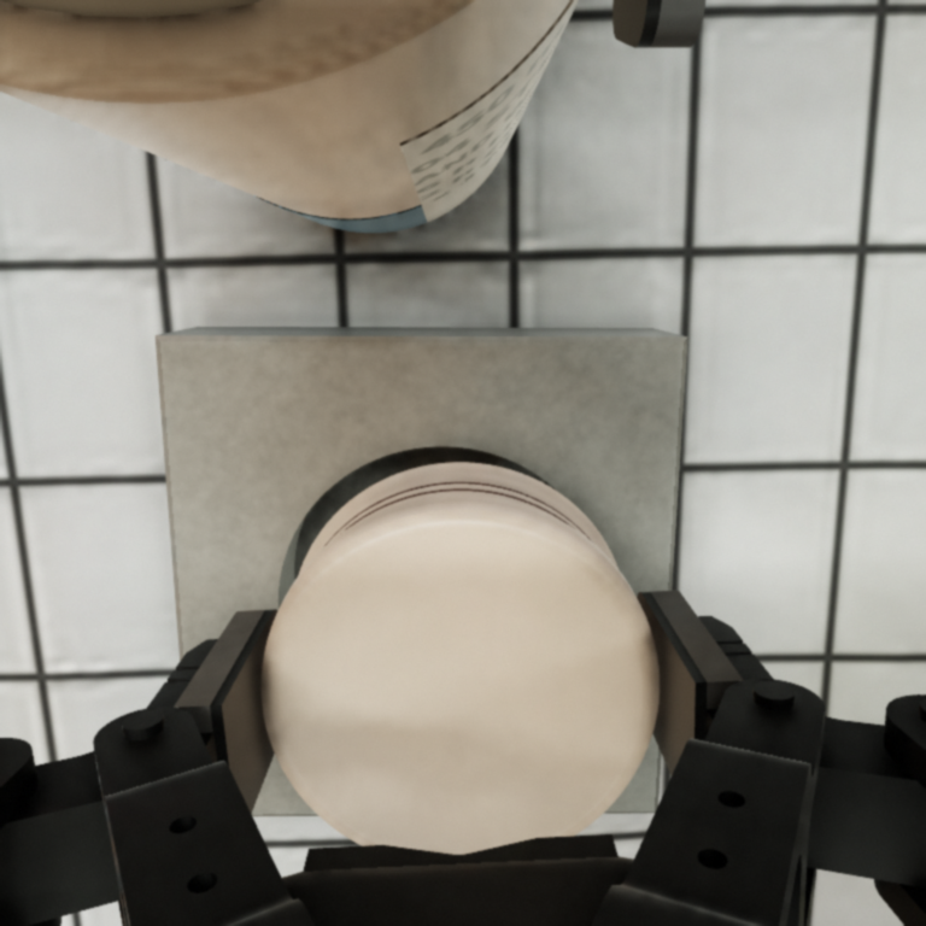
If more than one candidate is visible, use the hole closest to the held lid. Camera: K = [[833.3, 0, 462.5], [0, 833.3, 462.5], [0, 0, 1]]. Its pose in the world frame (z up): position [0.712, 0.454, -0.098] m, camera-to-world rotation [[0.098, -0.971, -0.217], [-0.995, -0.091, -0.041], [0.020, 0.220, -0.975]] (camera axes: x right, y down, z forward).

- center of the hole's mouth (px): [442, 606]
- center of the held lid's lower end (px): [459, 623]
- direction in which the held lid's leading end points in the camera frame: [-0.01, -0.23, 0.97]
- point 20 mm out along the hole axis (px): [442, 649]
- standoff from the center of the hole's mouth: 0.0073 m
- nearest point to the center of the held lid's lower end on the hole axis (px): [442, 621]

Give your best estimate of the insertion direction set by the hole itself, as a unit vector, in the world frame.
[0.00, 0.00, -1.00]

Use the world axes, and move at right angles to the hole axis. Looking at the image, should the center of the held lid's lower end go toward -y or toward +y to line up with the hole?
+y

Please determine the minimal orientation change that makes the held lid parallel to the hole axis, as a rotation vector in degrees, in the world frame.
[0, 1, 0]

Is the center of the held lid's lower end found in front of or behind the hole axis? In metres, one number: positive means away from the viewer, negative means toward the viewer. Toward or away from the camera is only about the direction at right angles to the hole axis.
0.0005

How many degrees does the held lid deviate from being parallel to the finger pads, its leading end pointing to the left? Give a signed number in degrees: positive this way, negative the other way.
0
